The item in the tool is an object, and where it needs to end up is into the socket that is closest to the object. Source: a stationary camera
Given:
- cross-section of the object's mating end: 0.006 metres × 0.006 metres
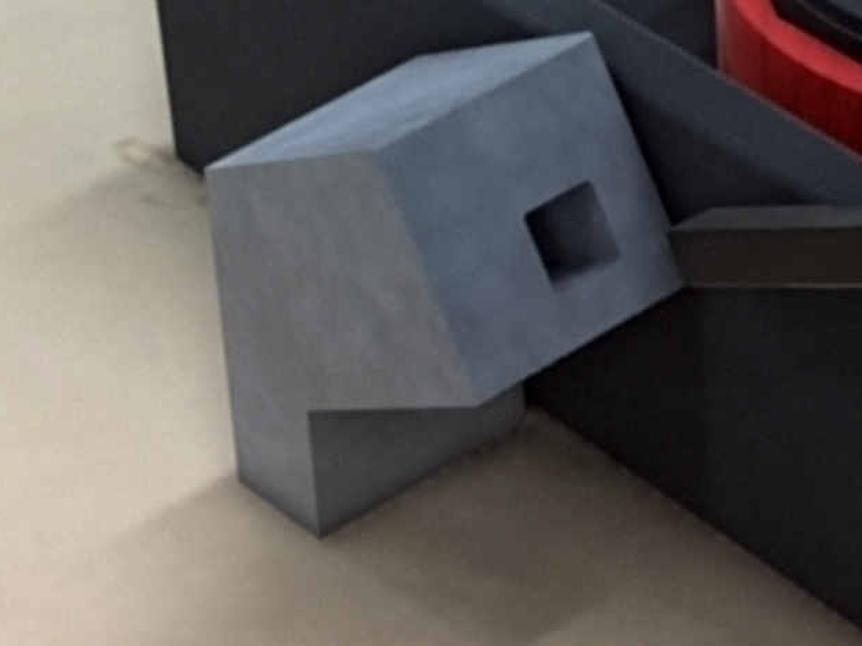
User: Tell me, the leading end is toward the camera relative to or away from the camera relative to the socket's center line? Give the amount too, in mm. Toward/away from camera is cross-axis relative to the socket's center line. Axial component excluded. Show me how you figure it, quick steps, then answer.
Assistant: Leading end at (674, 247), socket at (573, 237)
Gap along the axis ≈ 15.3 mm
Pushed straight in, it lands at (590, 253)
Its miss has a component of 16.4 px away from the camera
Scale that way ≈ 8.19 px/mm
Offset = 16.4 / 8.19 = 2.0 mm
So: Away, 2.0 mm
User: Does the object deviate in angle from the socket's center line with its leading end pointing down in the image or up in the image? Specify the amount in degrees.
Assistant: Up, 1 degree
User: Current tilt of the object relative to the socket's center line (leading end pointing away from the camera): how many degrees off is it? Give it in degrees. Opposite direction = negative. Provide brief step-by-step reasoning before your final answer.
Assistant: Leading end at (674, 247)
30 mm back along its center line: (811, 245)
If it were straight, that would be at (851, 234)
The difference has a component of 38.4 px toward the camera
At about 8.6 px/mm, that's 38.4 / 8.6 = 4.5 mm
Its rear end leans asin(4.5 / 30) = 9° that way, so its leading end points away from the camera
So: 9
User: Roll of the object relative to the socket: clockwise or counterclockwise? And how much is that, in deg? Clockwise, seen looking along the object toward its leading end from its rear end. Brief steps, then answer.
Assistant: Across its leading end, its midline runs from (667, 230) to (680, 263)
Matched to the socket, that would run from (667, 231) to (681, 263)
So it's rolled about 2° clockwise
So: Clockwise, 2 degrees
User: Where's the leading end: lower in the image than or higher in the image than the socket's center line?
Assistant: Lower
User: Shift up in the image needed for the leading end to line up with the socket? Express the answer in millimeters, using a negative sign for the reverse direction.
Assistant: 1.8
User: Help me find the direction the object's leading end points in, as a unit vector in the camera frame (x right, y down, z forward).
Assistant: [-0.39, 0.05, 0.92]
